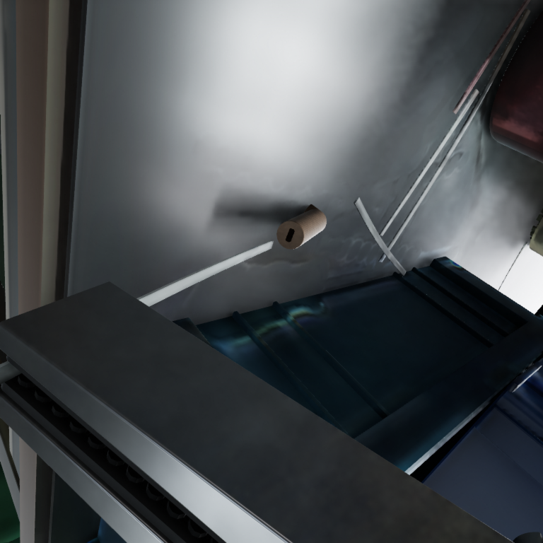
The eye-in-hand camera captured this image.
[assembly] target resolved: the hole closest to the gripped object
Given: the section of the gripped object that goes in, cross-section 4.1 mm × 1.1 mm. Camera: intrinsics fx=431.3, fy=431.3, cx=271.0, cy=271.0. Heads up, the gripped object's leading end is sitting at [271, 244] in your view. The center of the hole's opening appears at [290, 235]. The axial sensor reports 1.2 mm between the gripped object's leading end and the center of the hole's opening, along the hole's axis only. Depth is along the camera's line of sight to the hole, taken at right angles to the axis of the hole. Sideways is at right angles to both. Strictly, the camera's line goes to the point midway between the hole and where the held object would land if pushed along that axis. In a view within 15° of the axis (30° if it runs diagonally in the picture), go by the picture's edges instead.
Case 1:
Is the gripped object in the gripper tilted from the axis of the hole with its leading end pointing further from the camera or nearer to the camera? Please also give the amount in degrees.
Nearer, 4 degrees

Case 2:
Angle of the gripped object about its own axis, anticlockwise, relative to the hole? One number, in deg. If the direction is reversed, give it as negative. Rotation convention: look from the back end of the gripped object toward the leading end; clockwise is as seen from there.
2

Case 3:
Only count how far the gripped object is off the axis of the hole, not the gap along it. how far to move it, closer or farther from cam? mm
closer, 7.5 mm

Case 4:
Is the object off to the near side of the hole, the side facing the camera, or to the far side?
far
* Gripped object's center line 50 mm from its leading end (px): [192, 283]
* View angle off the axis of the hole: 20 degrees
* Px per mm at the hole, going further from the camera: 2.7
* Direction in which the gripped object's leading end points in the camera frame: [0.40, -0.25, 0.88]
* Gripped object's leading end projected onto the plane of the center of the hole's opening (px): [272, 243]
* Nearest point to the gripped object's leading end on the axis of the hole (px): [289, 235]
